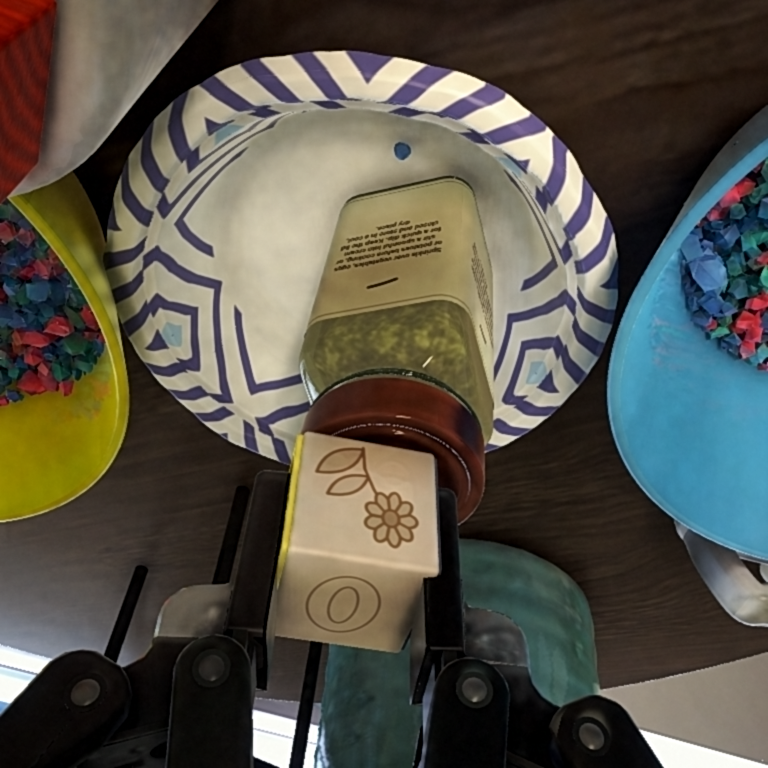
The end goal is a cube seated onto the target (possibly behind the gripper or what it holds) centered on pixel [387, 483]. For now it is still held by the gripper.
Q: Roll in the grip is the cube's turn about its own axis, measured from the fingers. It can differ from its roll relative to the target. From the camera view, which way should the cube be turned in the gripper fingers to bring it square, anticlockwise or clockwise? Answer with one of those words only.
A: anticlockwise

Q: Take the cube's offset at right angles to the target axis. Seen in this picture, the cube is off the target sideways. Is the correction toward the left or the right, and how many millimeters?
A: Toward the right, 7.3 mm

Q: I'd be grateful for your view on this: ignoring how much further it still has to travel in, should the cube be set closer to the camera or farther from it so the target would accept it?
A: farther

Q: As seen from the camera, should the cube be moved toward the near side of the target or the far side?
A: far

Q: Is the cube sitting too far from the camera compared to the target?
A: No

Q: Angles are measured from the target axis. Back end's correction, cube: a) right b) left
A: b
